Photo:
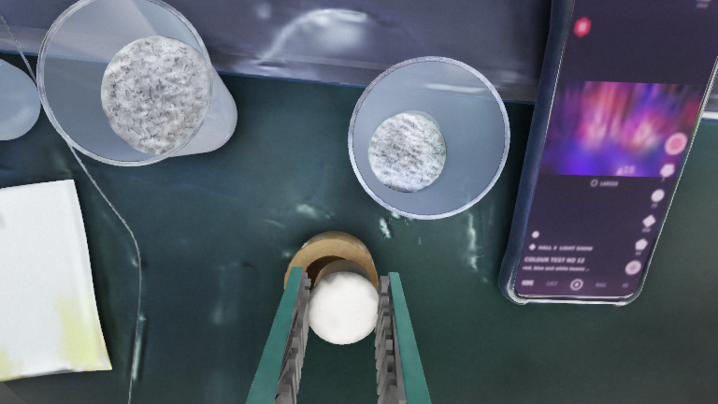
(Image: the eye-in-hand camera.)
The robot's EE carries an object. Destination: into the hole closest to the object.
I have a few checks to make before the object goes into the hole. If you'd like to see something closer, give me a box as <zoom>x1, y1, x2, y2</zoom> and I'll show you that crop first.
<zoom>250, 210, 420, 380</zoom>
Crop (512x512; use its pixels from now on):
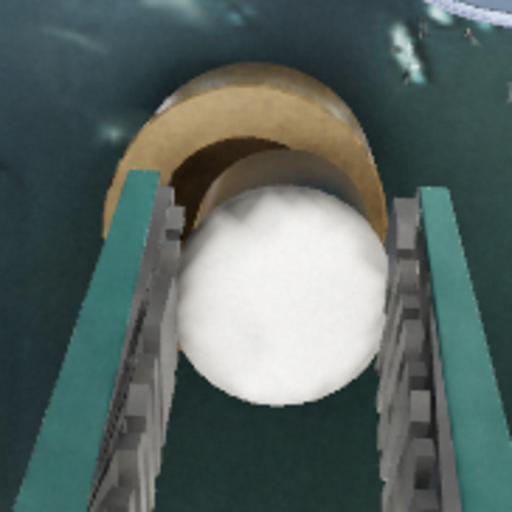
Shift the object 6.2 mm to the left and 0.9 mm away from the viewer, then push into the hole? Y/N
No. Swing the object's back end 3° toward the viewer, pivoting on its leading end. Then make that move, and push it straight in.
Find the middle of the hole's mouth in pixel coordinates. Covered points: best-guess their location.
(245, 226)
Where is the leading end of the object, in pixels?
(283, 232)
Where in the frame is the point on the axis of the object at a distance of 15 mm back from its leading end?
(282, 276)
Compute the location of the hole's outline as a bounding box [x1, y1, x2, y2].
[154, 136, 335, 315]
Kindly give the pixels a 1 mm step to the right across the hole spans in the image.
6.1
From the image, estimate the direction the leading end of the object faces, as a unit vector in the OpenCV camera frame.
[-0.05, -0.09, 0.99]
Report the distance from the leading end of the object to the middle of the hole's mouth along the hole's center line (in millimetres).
3.2
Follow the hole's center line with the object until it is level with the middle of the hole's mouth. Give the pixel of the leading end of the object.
(283, 225)
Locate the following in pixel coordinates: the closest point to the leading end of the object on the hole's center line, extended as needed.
(244, 233)
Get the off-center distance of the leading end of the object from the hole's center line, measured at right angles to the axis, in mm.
6.2
